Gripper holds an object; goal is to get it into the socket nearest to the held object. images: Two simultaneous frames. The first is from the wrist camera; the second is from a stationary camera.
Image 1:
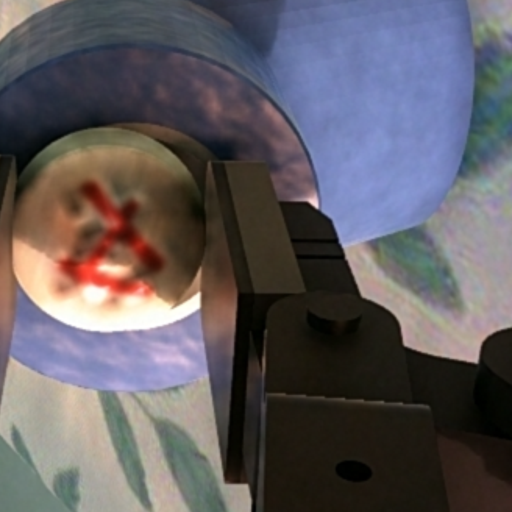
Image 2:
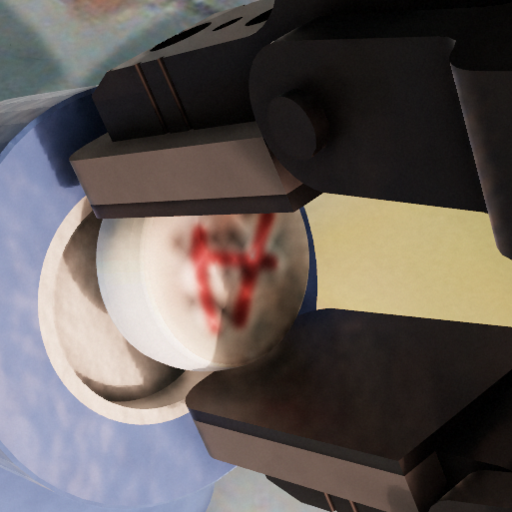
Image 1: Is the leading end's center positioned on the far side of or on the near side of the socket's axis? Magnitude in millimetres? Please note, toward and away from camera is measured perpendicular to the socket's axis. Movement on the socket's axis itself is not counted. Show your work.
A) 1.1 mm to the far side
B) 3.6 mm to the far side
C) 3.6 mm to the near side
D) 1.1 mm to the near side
Image 1: leading end at [105, 216], socket at [130, 230]
Image 2: leading end at [177, 261], socket at [152, 298]
Let g be the gap along the axis, d the offset away from image 1's camera, and s the offset to the right in image 1
s ≈ -3.1 mm
In image 1 it looks -2.0 mm out along the axis: 0.43 g + 0.9 d + 0.02 s = -2.0
In image 2 it looks 2.2 mm out along the axis: 0.53 g - 0.64 d + 0.56 s = 2.2
Solving: g = 3.1 mm, d = -3.6 mm
Answer: C

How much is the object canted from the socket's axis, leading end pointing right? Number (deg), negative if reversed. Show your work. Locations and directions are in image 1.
Leading end at [105, 216]
10 mm back along its center line: [106, 242]
If it were straight, that would be at [107, 251]
The difference has a component of 0.6 px left
At about 8.34 px/mm, that's 0.6 / 8.34 = 0.1 mm
Its tail end leans asin(0.1 / 10) = 1° that way, so its leading end points right
Answer: 1

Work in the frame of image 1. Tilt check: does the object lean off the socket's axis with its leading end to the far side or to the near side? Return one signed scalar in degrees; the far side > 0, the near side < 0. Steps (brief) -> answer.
If it were straight, the object would be seen about 25° from end-on
It's seen about 18° from end-on
Its tail end leans 25 - 18 = 7° to the near side, so its leading end points to the far side
Answer: 7
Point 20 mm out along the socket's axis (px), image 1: [137, 302]
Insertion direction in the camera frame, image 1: [-0.05, -0.42, 0.91]
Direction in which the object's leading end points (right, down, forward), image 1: [-0.03, -0.31, 0.95]
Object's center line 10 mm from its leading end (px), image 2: [234, 259]
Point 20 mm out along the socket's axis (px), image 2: [253, 313]
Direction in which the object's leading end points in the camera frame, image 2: [-0.60, -0.04, 0.80]
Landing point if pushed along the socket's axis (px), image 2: [163, 259]
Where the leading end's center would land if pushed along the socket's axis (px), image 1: [105, 206]

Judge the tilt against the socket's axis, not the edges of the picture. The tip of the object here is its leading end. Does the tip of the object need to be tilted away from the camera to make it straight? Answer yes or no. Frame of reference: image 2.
yes
